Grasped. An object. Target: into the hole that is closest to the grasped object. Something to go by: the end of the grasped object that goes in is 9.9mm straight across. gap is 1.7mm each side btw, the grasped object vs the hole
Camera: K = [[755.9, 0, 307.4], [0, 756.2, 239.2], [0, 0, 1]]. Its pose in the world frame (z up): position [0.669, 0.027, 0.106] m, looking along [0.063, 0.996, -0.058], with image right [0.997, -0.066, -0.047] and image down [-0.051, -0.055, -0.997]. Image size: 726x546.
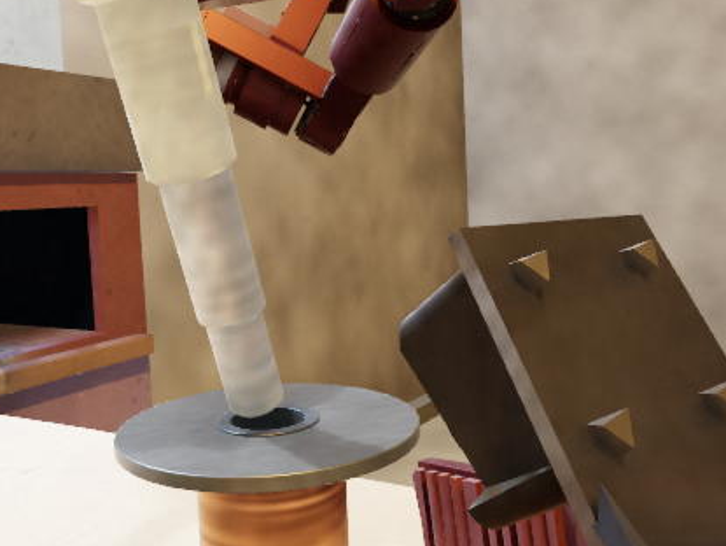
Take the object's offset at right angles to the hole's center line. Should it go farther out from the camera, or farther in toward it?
Farther out from the camera, 2.6 mm.

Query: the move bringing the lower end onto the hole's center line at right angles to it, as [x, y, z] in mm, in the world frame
[1.7, 2.6, 0.0]

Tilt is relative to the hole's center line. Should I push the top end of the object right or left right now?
Right

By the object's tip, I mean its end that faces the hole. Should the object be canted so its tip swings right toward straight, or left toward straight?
Left

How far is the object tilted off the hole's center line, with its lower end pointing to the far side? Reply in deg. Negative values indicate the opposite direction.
+15

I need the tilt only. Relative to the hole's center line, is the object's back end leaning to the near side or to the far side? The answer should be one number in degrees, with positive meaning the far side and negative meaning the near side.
-15

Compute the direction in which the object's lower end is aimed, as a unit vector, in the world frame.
[0.19, 0.26, -0.95]

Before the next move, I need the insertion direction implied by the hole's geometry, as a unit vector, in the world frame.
[0.00, 0.00, -1.00]

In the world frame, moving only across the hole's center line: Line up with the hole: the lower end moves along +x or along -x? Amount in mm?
1.7 mm +x
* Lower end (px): (258, 404)
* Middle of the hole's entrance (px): (268, 418)
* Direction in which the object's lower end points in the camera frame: [0.22, 0.92, 0.33]
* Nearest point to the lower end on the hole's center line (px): (267, 400)
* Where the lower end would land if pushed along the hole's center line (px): (258, 422)
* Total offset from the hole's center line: 3.1 mm
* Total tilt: 19 deg
